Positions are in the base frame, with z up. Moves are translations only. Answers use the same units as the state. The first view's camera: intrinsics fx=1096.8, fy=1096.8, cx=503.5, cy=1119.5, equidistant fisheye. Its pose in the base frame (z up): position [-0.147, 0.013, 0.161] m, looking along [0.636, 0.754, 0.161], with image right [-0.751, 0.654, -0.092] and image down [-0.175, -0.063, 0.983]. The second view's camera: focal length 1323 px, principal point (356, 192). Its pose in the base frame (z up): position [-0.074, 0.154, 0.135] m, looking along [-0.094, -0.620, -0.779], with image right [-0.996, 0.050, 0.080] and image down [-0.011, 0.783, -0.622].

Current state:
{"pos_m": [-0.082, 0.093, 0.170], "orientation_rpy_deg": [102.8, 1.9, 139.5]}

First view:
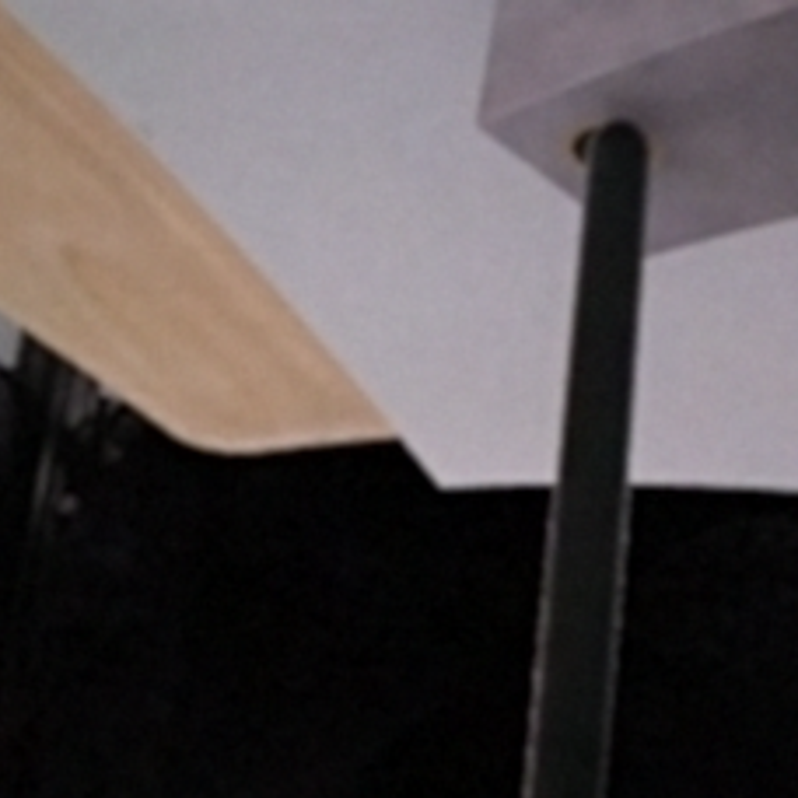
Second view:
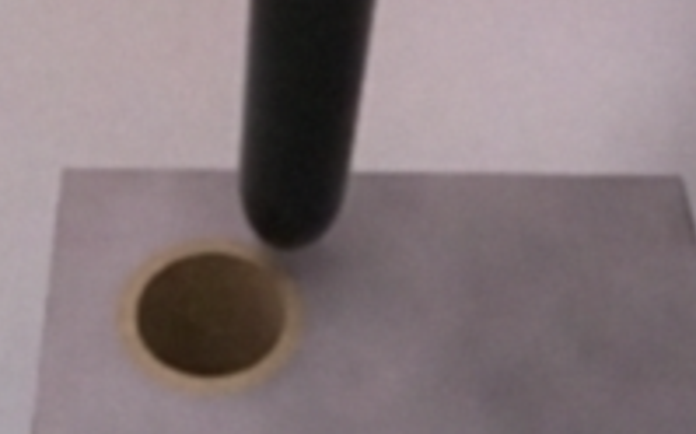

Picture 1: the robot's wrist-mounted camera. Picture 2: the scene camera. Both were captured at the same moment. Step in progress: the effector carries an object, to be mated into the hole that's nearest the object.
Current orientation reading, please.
[102.8, 1.9, 139.5]

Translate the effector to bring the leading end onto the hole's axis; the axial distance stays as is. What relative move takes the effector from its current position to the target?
[0.005, 0.005, 0.000]
